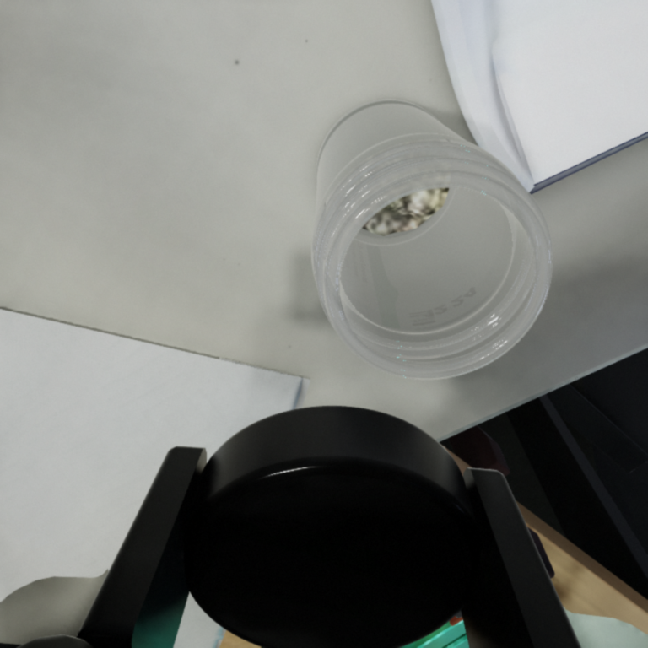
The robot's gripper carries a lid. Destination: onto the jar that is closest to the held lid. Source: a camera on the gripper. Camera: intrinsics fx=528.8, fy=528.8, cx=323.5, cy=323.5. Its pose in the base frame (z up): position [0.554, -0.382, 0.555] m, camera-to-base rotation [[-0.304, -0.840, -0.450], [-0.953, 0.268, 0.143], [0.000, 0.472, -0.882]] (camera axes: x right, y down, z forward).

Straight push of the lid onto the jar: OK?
No. Shift the lid 26.5 mm to the right and 31.8 mm nearer to the camera. Then slide it straight on.

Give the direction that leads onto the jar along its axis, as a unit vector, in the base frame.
[0.00, 0.00, -1.00]

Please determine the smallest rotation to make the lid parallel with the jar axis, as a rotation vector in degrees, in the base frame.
[0, 1, 0]

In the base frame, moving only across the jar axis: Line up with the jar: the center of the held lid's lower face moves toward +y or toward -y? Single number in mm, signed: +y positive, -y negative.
-30.0

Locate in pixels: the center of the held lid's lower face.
[331, 512]

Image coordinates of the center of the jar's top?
[437, 287]

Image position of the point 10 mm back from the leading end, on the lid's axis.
[331, 559]

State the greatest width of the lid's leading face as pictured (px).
271

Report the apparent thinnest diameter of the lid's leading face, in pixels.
191

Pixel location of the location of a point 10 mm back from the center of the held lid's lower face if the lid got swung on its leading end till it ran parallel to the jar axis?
[331, 558]

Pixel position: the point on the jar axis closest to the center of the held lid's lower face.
[463, 343]

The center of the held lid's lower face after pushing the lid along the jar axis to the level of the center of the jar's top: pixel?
[330, 438]

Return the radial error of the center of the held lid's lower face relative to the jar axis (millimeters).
41.4
